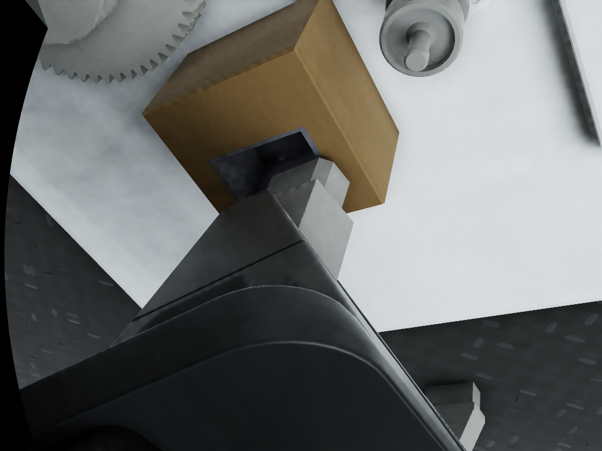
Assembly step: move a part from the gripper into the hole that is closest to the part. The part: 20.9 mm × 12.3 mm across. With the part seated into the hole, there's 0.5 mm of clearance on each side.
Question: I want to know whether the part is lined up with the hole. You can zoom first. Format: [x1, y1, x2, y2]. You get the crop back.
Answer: [150, 0, 460, 310]
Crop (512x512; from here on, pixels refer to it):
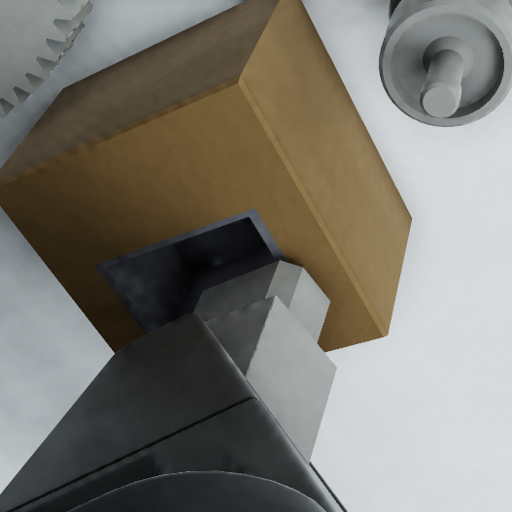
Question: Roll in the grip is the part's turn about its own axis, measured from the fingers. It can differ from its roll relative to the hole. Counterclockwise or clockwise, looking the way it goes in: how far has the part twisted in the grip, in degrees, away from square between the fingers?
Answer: counterclockwise, 6 degrees
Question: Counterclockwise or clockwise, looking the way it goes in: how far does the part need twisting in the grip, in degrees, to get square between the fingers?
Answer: clockwise, 6 degrees
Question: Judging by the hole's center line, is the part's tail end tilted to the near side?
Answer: no
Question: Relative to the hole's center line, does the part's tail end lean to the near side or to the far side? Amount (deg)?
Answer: 5 deg to the far side
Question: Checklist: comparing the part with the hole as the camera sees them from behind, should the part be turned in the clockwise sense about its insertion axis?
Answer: Yes
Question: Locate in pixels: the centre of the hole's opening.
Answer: (201, 283)
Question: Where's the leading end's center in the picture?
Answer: (259, 298)
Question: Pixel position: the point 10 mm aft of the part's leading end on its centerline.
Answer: (237, 355)
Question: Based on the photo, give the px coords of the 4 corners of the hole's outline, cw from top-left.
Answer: (105, 267), (249, 216), (301, 300), (160, 342)
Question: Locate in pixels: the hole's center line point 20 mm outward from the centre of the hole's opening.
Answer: (154, 392)
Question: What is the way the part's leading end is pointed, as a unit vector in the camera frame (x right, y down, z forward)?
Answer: [0.27, -0.72, 0.64]
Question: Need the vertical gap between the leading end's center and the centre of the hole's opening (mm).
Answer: 0.9
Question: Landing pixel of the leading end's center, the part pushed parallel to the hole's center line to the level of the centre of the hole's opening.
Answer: (261, 293)
